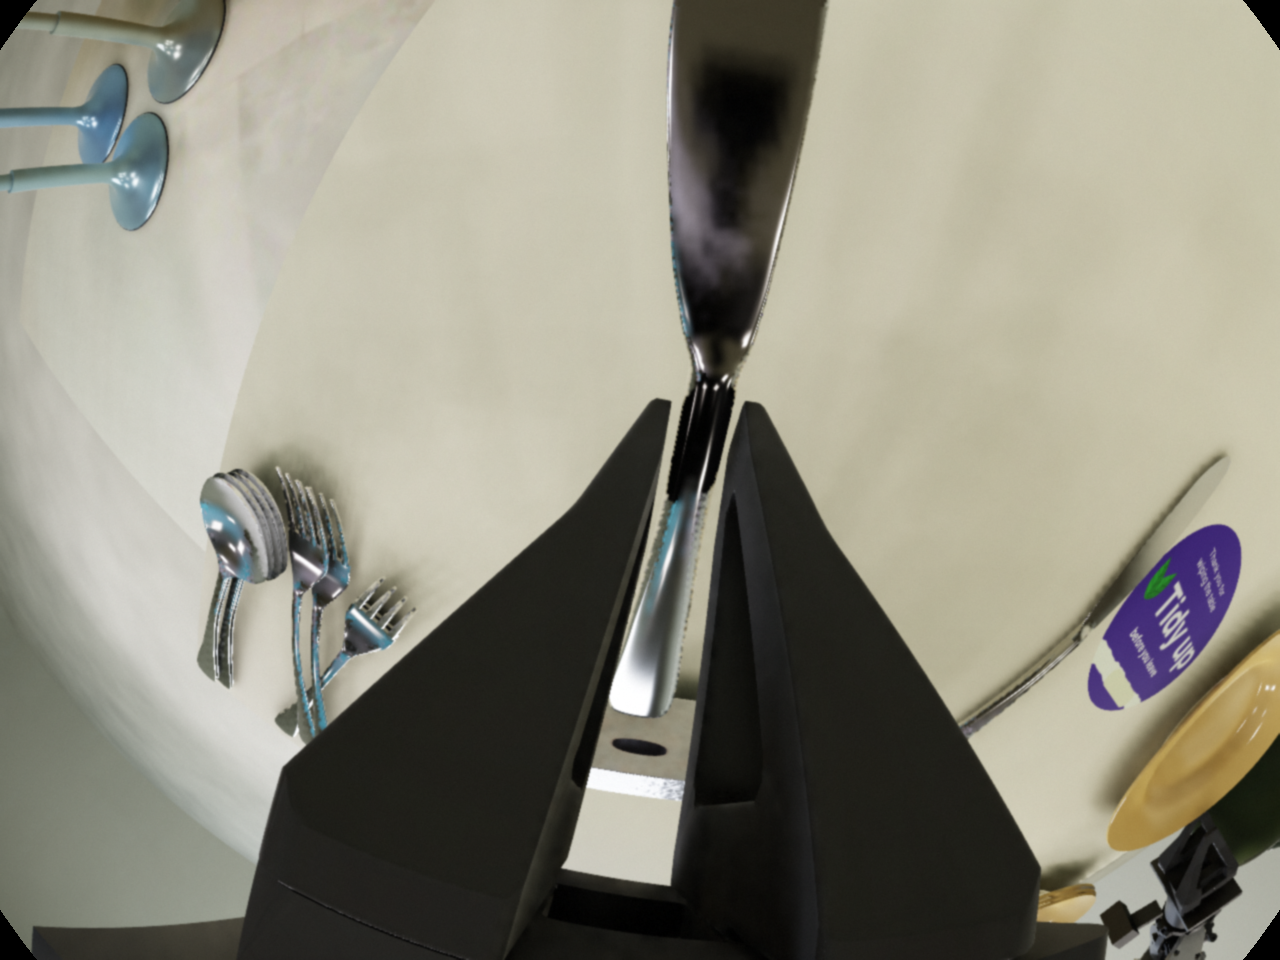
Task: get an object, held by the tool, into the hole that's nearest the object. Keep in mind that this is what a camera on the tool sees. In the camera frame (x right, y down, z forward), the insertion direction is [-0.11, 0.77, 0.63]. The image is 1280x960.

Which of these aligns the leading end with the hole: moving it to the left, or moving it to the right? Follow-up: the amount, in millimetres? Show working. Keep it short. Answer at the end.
Leading end at (635, 714), hole at (639, 747)
Gap along the axis ≈ 32.1 mm
Pushed straight in, it lands at (626, 751)
Its miss has a component of 11.3 px to the left
Scale that way ≈ 2.82 px/mm
Offset = 11.3 / 2.82 = 4.0 mm
Final answer: right, 4.0 mm
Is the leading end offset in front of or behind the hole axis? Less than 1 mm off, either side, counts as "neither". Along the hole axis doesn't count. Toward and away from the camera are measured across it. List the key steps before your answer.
Leading end at (635, 714), hole at (639, 747)
Gap along the axis ≈ 32.1 mm
Pushed straight in, it lands at (626, 751)
Its miss has a component of 7.7 px toward the viewer
Scale that way ≈ 2.51 px/mm
Offset = 7.7 / 2.51 = 3.1 mm
Final answer: in front
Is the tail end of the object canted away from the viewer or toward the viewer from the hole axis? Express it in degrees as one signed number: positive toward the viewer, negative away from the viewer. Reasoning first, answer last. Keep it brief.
If it were straight, the object would be seen about 26° from end-on
It's seen about 27° from end-on
Its tail end leans 27 - 26 = 1° away from the viewer, so its leading end points toward the viewer
Final answer: -1
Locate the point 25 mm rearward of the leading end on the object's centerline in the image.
(645, 674)
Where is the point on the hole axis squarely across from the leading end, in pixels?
(650, 709)
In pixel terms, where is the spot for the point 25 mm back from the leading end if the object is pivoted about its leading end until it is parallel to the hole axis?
(645, 675)
